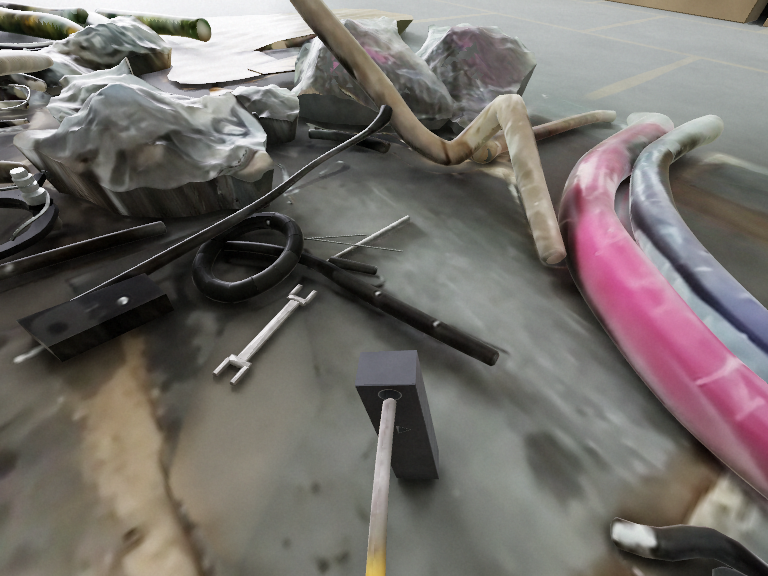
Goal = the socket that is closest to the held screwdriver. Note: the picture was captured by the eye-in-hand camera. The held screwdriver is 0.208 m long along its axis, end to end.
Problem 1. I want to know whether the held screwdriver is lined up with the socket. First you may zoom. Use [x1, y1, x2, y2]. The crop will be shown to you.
[300, 310, 440, 450]
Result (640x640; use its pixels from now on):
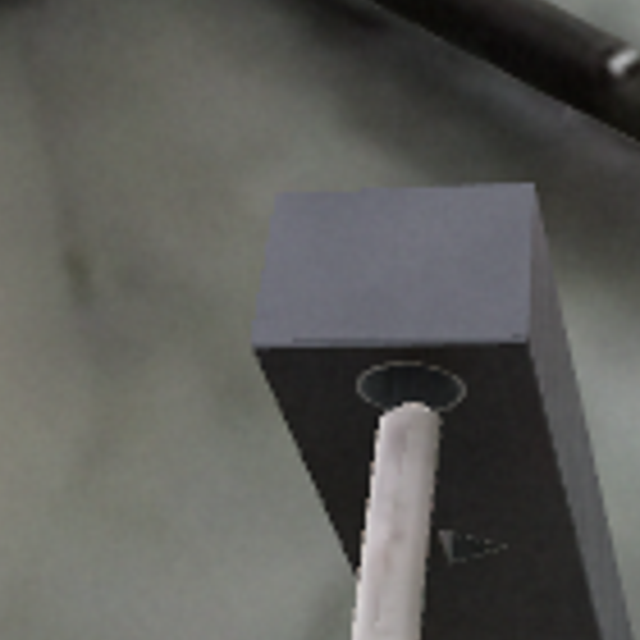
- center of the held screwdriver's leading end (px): x=411, y=411
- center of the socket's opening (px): x=410, y=388
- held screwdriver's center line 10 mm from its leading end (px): x=400, y=531
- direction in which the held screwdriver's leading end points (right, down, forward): [0.10, -0.73, 0.68]
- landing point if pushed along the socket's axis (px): x=418, y=330
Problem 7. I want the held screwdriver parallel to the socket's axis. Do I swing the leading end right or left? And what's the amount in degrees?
0°
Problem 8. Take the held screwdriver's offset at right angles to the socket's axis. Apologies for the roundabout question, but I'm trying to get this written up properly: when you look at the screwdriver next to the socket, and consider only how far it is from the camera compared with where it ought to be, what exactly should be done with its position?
Move it farther from the camera
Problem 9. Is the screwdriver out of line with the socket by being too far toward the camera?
Yes
